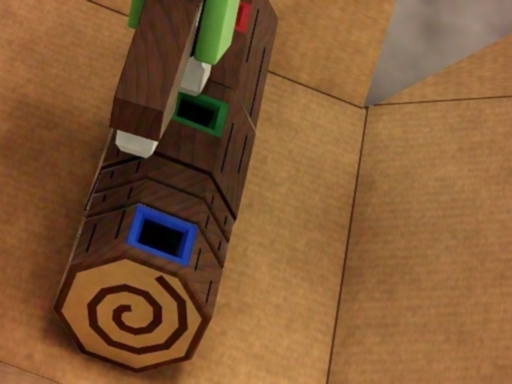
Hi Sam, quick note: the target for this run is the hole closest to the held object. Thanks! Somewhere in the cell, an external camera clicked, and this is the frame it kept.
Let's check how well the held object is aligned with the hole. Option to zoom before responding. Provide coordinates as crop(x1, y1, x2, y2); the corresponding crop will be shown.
crop(100, 40, 240, 180)
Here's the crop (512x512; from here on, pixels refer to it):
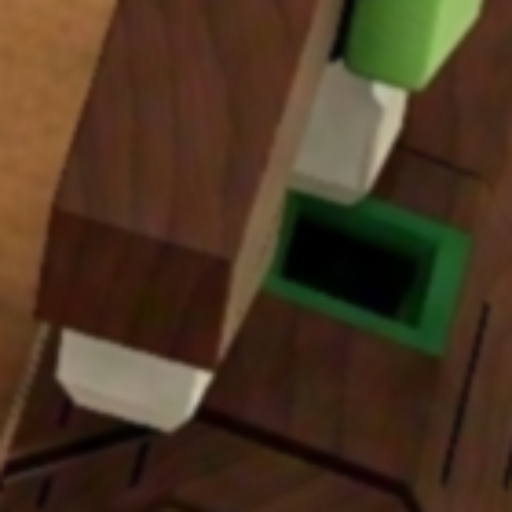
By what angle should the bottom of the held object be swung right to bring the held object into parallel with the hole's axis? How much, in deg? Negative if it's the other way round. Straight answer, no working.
-10.2
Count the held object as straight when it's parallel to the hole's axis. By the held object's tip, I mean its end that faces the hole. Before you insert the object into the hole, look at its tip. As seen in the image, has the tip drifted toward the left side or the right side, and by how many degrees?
The right side, 10.2 degrees
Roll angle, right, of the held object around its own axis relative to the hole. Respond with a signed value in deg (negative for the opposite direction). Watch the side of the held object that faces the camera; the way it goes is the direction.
-6.4
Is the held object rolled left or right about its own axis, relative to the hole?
Left
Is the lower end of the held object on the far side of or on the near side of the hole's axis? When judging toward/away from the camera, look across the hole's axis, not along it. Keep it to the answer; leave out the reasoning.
Far side
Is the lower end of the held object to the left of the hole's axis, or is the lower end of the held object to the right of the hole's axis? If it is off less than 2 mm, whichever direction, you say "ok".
Left
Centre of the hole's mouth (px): x=355, y=258
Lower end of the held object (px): x=319, y=171
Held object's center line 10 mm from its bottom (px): x=335, y=86
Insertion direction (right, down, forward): [-0.35, 0.73, 0.59]
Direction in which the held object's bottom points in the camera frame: [-0.18, 0.76, 0.62]
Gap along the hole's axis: 7 mm
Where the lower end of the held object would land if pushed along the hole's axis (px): x=296, y=226
